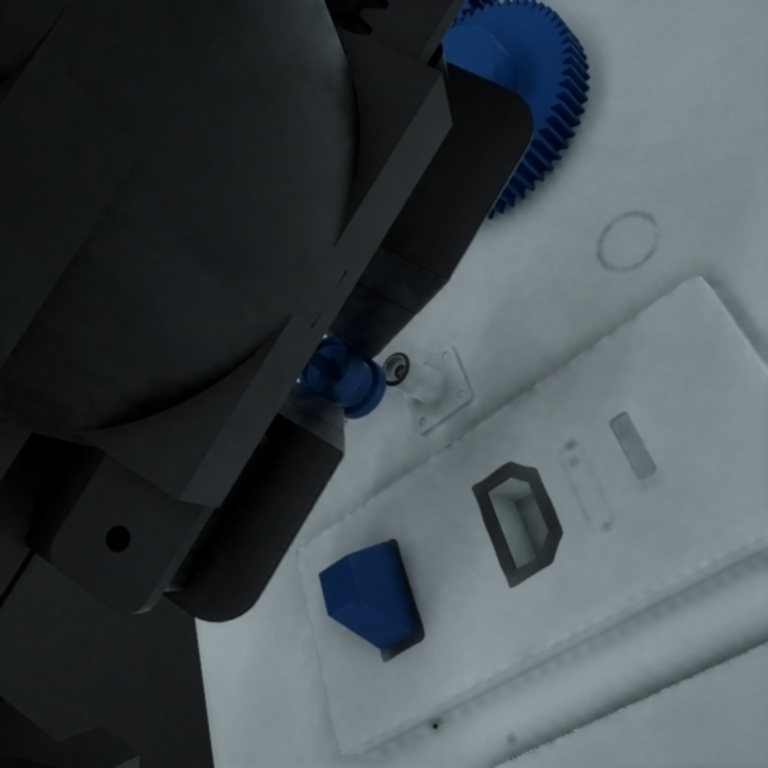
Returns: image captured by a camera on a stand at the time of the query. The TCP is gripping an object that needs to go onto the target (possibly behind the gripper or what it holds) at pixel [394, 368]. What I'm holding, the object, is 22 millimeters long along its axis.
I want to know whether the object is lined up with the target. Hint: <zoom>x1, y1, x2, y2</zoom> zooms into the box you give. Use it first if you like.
<zoom>280, 290, 450, 460</zoom>
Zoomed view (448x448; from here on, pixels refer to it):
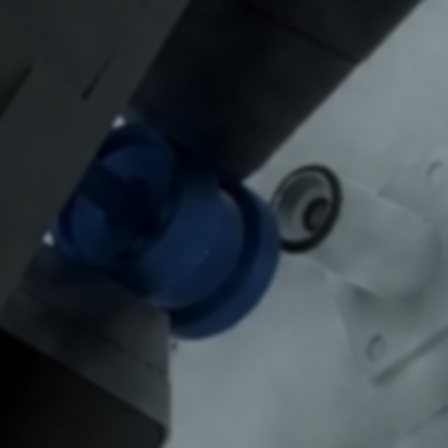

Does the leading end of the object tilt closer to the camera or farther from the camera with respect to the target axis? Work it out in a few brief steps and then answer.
Leading end at (211, 264)
10 mm back along its center line: (148, 219)
If it were straight, that would be at (132, 228)
The difference has a component of 9.1 px closer to the camera
At about 7.72 px/mm, that's 9.1 / 7.72 = 1.2 mm
Its tail end leans asin(1.2 / 10) = 7° that way, so its leading end points farther from the camera
Answer: Farther

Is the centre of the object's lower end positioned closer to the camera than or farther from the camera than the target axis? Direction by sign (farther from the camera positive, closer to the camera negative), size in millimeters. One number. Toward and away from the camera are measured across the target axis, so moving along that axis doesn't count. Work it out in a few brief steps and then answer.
Leading end at (211, 264), target at (300, 207)
Gap along the axis ≈ 5.6 mm
Pushed straight on, it lands at (253, 283)
Its miss has a component of 9.8 px farther from the camera
Scale that way ≈ 7.78 px/mm
Offset = 9.8 / 7.78 = 1.3 mm
Answer: 1.3

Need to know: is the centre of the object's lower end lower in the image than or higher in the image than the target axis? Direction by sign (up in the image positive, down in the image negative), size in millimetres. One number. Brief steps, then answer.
Leading end at (211, 264), target at (300, 207)
Gap along the axis ≈ 5.6 mm
Pushed straight on, it lands at (253, 283)
Its miss has a component of 89.2 px down in the image
Scale that way ≈ 11.19 px/mm
Offset = 89.2 / 11.19 = 8.0 mm
Answer: -8.0

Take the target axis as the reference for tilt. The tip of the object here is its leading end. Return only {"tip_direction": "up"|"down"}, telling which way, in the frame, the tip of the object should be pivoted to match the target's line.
{"tip_direction": "up"}

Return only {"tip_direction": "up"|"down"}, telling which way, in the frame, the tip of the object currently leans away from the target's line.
{"tip_direction": "down"}
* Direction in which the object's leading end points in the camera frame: [0.51, 0.38, 0.77]
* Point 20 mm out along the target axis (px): (146, 129)
